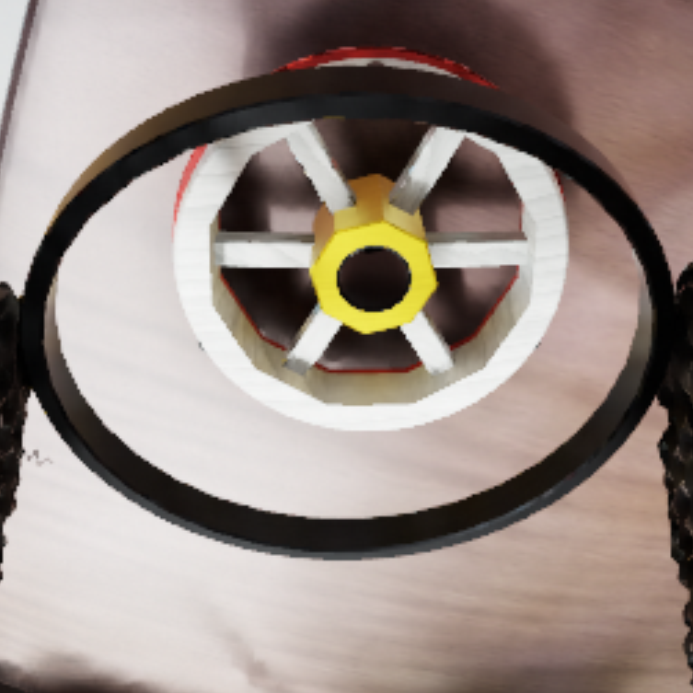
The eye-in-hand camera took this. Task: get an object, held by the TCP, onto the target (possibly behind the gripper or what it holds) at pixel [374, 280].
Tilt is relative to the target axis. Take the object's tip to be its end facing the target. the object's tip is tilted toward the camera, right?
yes
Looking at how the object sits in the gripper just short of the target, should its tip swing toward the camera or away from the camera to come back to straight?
Its tip should swing 15° away from the camera.
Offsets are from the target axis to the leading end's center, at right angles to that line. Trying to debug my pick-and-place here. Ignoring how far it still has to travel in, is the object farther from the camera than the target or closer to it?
Closer
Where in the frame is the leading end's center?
(348, 349)
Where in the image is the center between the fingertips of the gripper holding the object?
(349, 339)
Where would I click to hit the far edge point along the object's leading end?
(361, 526)
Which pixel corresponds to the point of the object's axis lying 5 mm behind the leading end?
(348, 380)
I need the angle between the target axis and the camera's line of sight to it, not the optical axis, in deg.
25°
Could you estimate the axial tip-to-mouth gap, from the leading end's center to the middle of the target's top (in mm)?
39.8 mm
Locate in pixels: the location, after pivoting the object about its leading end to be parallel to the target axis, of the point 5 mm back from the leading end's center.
(348, 371)
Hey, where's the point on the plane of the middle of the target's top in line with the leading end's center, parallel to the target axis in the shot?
(346, 224)
